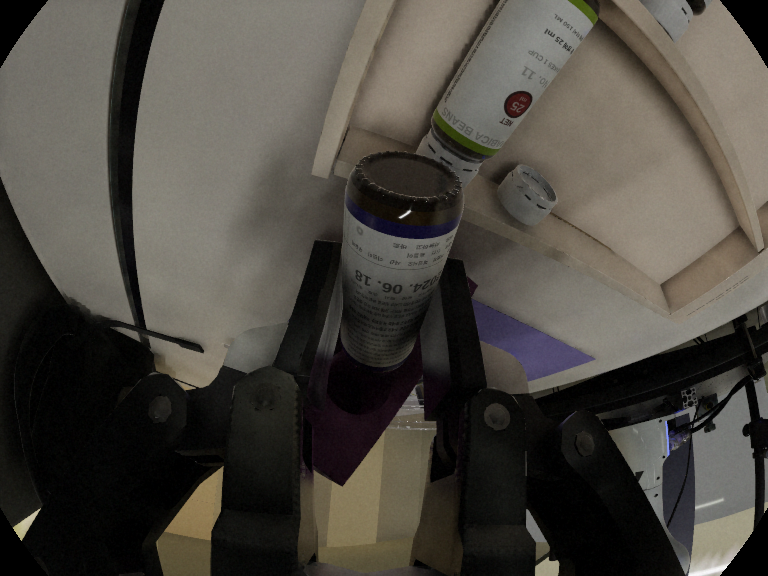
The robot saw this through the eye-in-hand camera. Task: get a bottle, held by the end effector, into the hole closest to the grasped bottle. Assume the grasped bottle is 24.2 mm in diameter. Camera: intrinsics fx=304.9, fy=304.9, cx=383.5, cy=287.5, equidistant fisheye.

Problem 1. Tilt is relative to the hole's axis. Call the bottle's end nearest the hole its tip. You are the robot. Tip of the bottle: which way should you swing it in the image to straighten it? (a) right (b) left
b

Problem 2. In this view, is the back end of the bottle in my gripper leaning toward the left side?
Yes

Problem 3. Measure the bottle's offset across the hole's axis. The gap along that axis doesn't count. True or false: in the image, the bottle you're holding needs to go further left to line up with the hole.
True

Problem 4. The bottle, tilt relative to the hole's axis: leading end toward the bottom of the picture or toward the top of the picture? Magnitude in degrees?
11° down

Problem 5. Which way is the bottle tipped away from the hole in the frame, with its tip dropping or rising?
dropping

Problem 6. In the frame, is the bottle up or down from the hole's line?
It's up from the line in the frame.

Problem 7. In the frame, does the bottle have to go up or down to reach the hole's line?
It has to go down in the frame.
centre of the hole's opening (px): (358, 380)
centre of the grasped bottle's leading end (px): (374, 354)
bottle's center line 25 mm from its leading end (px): (382, 312)
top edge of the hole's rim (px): (359, 347)
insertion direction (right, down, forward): [-0.34, 0.48, 0.81]
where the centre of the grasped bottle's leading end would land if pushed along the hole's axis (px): (370, 357)
